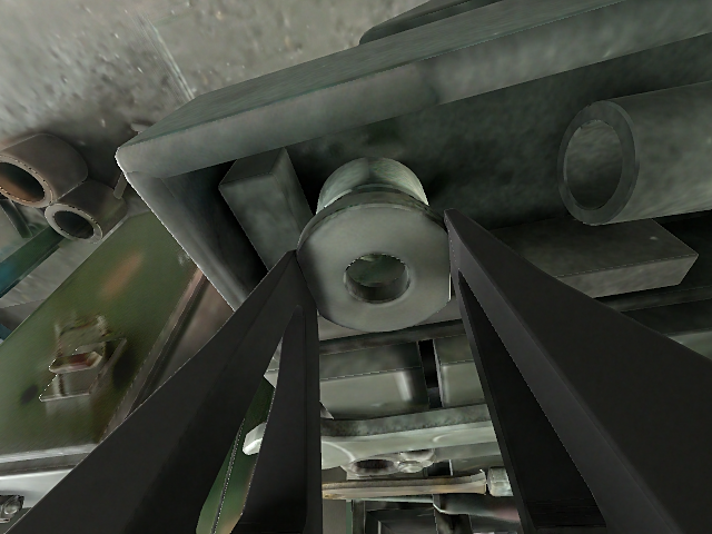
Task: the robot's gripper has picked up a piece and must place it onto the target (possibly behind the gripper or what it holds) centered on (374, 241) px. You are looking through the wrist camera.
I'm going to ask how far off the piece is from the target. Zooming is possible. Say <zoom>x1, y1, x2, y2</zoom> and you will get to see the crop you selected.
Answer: <zoom>230, 100, 490, 360</zoom>
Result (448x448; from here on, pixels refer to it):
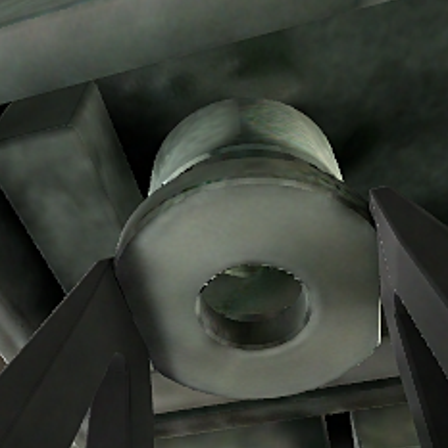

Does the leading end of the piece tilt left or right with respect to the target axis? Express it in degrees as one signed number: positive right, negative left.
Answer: 1.4

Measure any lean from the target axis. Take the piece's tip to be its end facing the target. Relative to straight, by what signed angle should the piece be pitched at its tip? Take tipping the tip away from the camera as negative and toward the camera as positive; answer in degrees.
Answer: +2.5°

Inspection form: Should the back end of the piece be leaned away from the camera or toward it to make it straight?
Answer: The back end should be leaned 2.5° away from the camera.

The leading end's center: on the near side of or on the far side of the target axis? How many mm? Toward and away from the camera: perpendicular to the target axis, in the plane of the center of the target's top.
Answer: 2 mm to the near side

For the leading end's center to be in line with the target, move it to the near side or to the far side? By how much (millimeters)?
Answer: 2 mm to the far side

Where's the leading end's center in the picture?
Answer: (251, 282)

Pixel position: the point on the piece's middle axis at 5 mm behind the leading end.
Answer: (252, 301)

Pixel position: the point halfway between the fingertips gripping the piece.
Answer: (244, 252)

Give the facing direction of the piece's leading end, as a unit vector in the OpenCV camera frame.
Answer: [0.02, -0.64, 0.77]

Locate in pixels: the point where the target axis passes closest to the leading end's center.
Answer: (252, 290)

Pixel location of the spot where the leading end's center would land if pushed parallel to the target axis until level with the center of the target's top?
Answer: (247, 234)
